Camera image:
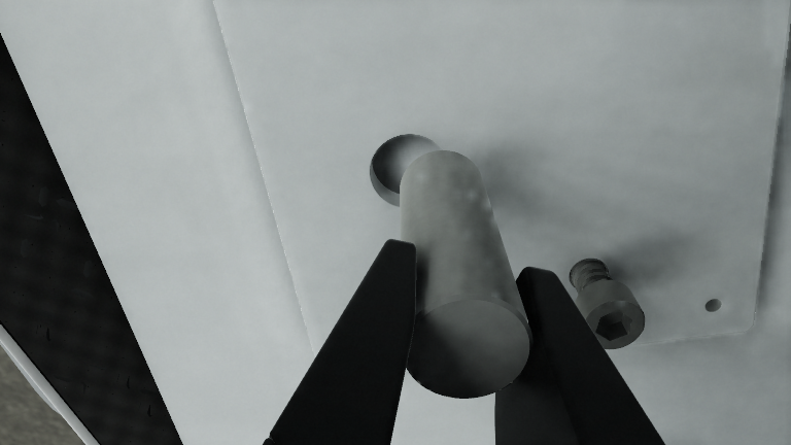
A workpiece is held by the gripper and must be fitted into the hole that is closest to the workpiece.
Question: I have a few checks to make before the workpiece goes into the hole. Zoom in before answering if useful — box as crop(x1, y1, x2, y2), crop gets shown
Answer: crop(270, 50, 650, 430)
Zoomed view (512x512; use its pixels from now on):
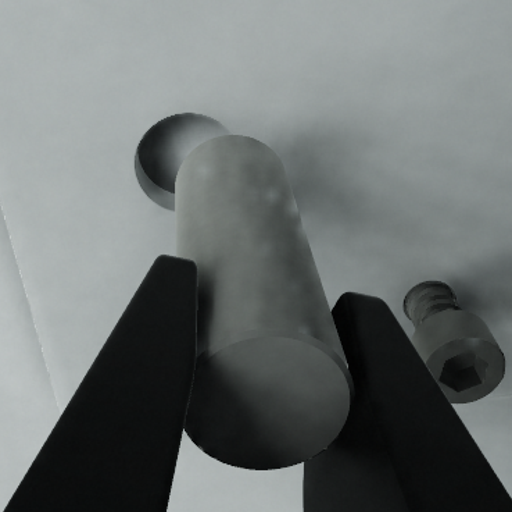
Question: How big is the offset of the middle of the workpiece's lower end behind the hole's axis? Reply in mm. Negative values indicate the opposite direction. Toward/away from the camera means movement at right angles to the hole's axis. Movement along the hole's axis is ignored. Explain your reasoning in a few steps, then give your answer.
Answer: Leading end at [231, 186], hole at [188, 165]
Gap along the axis ≈ 14.8 mm
Pushed straight in, it lands at [226, 148]
Its miss has a component of 13.7 px toward the viewer
Scale that way ≈ 5.82 px/mm
Offset = 13.7 / 5.82 = 2.4 mm
=> -2.4
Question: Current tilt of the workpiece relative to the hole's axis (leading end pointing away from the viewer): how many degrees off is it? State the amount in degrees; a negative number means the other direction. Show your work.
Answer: If it were straight, the workpiece would be seen about 24° from end-on
It's seen about 24° from end-on
Its back end leans 24 - 24 = 0°
=> 0
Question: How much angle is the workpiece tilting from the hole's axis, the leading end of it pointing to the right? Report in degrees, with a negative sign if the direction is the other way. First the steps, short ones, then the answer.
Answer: Leading end at [231, 186]
30 mm back along its center line: [248, 295]
If it were straight, that would be at [243, 296]
The difference has a component of 4.7 px to the right
At about 9.01 px/mm, that's 4.7 / 9.01 = 0.5 mm
Its back end leans asin(0.5 / 30) = 1° that way, so its leading end points to the left
=> -1
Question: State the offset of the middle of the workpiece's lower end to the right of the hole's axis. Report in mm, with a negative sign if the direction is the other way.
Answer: 6.3
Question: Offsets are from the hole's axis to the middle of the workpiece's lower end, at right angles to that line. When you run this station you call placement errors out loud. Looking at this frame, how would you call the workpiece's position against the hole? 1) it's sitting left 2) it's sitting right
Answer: 2
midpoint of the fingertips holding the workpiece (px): [240, 302]
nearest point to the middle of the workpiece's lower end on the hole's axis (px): [188, 204]
